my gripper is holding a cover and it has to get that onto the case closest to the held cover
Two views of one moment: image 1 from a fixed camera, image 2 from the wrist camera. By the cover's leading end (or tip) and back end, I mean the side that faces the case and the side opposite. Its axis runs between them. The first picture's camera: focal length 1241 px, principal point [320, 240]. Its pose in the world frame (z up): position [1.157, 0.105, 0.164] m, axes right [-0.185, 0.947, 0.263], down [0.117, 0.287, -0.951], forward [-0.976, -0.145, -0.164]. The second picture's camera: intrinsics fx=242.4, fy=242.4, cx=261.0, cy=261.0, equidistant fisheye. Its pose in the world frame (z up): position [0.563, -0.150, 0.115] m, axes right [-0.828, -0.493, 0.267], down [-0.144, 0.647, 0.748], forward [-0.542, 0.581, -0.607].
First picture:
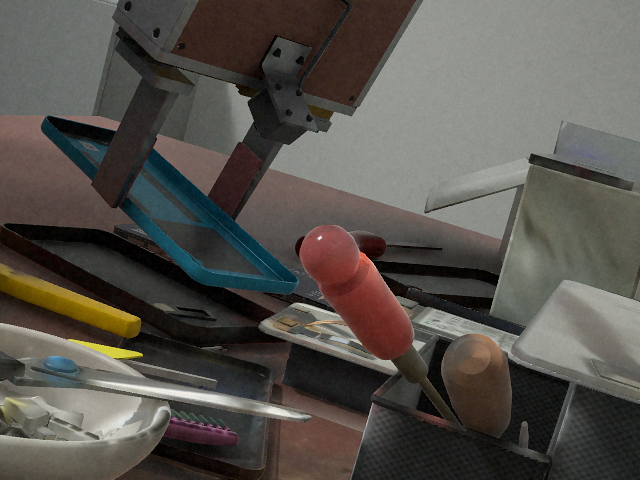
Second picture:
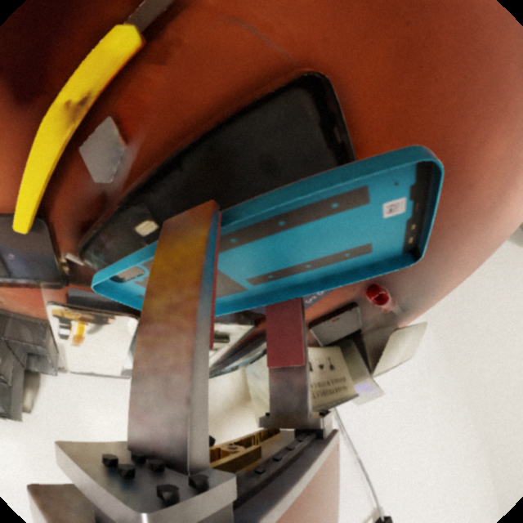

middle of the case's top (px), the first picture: [143, 272]
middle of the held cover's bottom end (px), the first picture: [162, 209]
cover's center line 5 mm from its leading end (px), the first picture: [166, 201]
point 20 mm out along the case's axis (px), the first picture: [152, 237]
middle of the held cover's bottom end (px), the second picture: [250, 262]
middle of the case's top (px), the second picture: [214, 214]
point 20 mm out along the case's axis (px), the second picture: [219, 239]
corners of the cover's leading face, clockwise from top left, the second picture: [89, 274], [431, 136], [415, 249], [178, 312]
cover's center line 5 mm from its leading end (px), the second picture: [250, 271]
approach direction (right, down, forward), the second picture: [-0.27, -0.75, 0.61]
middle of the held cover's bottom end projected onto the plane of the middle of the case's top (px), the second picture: [236, 216]
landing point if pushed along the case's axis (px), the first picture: [147, 268]

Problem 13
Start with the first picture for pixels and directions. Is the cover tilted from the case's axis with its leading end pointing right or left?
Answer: left

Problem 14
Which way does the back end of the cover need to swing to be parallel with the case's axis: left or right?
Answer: left

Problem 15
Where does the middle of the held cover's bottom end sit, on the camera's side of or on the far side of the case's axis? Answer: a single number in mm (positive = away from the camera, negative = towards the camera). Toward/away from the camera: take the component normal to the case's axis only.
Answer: 13

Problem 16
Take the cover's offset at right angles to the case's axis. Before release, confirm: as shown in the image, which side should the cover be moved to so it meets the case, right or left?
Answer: Left

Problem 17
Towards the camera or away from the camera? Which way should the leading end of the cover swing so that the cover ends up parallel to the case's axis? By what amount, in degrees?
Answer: 8° towards

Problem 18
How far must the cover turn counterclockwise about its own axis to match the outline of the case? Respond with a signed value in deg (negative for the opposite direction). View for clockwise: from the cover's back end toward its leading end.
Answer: 1

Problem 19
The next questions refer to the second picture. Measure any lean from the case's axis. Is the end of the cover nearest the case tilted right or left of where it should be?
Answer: right
